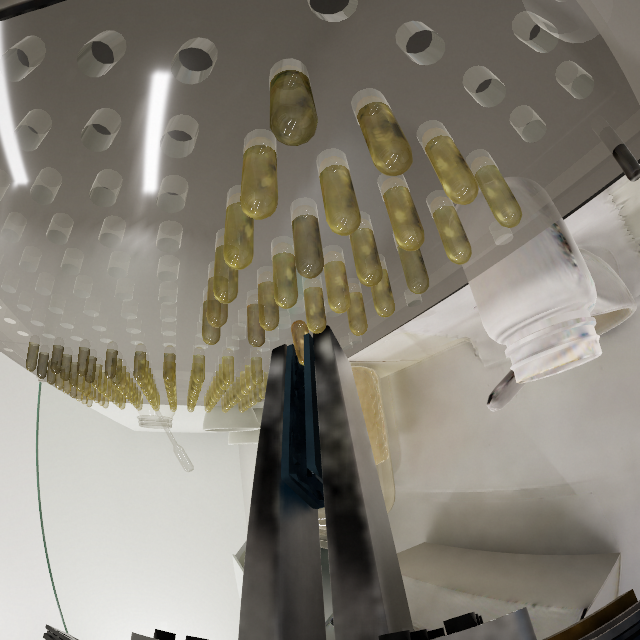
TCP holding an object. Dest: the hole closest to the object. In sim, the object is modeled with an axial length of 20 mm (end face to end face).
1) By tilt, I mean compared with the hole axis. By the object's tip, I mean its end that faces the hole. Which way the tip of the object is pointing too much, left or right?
It points too much to the left.

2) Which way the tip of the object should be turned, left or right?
It should be turned to the right.

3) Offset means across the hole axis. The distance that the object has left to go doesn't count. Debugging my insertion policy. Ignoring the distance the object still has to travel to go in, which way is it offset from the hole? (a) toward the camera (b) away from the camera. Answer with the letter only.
b

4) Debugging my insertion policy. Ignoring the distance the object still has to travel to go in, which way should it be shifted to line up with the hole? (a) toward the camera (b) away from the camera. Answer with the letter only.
a

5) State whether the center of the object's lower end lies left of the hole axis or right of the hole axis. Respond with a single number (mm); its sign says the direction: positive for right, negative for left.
0.2

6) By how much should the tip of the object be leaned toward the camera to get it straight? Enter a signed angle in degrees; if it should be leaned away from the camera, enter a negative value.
23°

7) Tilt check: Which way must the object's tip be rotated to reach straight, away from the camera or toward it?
The tip must be rotated 23° toward the camera.

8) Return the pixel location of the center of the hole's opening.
(296,310)

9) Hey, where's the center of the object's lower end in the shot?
(297,322)

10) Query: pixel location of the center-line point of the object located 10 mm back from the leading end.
(302,342)

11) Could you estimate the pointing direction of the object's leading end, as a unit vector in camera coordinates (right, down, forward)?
[-0.21, -0.69, 0.69]

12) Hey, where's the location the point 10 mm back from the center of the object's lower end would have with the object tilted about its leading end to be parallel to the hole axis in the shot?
(300,348)

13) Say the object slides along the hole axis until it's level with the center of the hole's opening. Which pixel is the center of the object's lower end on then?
(297,312)

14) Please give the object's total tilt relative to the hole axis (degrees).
23°
